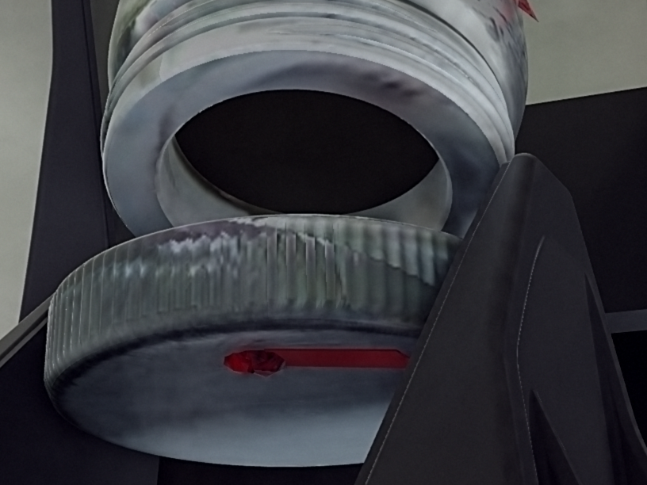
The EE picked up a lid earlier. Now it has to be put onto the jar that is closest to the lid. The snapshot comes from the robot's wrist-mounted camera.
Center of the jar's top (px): [301, 195]
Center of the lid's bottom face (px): [291, 316]
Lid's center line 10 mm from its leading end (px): [292, 403]
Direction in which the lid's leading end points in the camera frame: [0.00, -0.91, 0.41]
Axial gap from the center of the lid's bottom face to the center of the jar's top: 11.5 mm
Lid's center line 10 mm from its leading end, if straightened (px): [283, 394]
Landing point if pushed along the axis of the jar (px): [298, 234]
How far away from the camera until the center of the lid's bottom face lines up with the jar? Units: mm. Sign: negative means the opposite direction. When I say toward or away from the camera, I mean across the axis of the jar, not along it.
-6.9
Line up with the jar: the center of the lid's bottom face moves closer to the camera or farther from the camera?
Closer
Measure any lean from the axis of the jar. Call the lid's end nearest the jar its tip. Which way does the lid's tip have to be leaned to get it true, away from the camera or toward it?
Away
